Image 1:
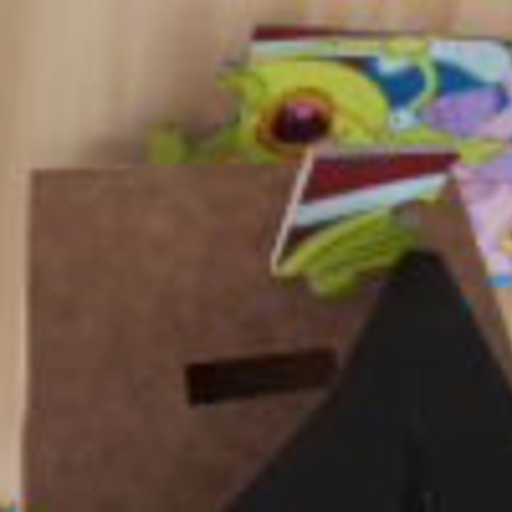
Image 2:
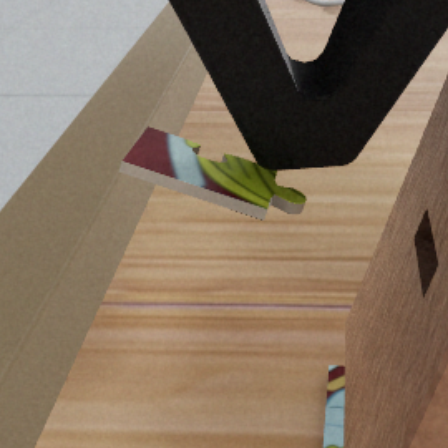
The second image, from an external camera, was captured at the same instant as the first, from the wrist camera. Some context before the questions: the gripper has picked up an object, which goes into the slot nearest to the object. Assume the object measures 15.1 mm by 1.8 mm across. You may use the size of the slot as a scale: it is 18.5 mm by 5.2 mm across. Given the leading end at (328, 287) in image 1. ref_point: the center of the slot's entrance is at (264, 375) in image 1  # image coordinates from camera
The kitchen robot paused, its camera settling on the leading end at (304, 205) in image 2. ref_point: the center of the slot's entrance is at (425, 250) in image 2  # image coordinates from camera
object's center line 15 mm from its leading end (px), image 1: (361, 209)
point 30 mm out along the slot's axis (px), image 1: (317, 235)
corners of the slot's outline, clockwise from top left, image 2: (427, 207), (438, 264), (423, 299), (413, 238)
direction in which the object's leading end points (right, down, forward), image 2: [0.95, 0.32, 0.03]
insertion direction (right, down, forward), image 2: [0.94, 0.33, 0.04]
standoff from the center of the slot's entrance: 17.1 mm
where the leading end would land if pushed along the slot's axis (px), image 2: (419, 244)
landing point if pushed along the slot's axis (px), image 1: (298, 360)
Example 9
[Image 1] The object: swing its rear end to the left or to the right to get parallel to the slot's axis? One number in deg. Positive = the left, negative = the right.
0
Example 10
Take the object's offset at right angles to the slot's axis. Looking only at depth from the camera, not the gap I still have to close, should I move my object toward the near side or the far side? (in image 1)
Toward the near side.
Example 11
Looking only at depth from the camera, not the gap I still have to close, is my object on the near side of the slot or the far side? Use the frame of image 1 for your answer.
It's on the far side.
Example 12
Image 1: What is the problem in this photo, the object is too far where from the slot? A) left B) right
B
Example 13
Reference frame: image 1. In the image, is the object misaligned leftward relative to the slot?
No
